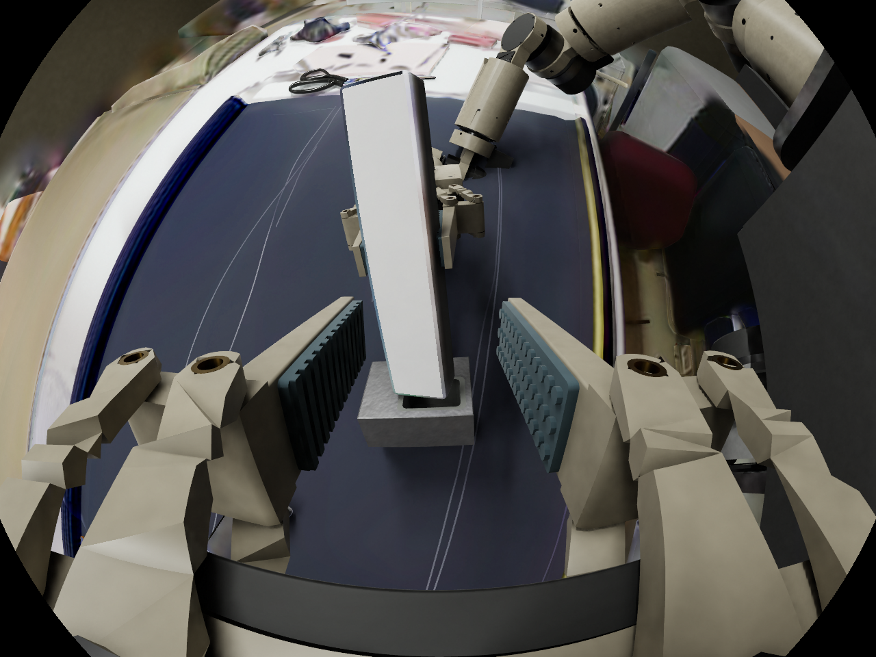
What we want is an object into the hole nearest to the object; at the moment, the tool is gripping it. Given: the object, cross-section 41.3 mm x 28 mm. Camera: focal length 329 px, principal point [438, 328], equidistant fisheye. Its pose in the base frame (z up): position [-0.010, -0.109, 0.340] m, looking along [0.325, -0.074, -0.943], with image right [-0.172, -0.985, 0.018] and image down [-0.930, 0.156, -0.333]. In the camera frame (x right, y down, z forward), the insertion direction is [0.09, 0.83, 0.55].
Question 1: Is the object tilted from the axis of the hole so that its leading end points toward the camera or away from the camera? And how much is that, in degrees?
Toward, 5°
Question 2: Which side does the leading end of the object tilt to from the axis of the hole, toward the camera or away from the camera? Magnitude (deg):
Toward, 5°
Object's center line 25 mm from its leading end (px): [420, 358]
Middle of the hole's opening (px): [431, 393]
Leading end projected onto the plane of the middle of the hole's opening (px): [425, 390]
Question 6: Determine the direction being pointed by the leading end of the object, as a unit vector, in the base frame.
[-0.67, 0.00, -0.74]
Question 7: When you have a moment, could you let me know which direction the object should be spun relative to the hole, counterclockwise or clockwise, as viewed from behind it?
Counterclockwise
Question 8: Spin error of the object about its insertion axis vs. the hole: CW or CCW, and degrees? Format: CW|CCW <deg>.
CW 13
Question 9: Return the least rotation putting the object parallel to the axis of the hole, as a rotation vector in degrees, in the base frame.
[0, -5, 0]
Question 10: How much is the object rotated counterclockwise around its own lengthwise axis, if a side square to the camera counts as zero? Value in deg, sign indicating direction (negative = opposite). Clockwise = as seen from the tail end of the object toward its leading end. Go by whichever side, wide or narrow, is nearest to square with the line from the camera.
-22
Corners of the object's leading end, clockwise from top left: [405, 373], [454, 377], [446, 400], [394, 395]
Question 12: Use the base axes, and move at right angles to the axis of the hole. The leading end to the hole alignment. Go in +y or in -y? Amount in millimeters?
-y, 4.3 mm
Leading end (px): [424, 386]
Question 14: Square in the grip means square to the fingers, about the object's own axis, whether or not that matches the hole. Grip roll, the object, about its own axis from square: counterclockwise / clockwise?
Clockwise
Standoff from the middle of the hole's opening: 4.2 mm
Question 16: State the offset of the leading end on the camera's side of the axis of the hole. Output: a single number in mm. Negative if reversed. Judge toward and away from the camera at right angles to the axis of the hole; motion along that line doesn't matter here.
-4.3
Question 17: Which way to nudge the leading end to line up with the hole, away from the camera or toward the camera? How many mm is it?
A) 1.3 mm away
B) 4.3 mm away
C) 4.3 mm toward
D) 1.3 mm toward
C
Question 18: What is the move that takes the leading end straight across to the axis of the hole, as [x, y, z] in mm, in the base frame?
[-3.5, -4.3, 2.6]
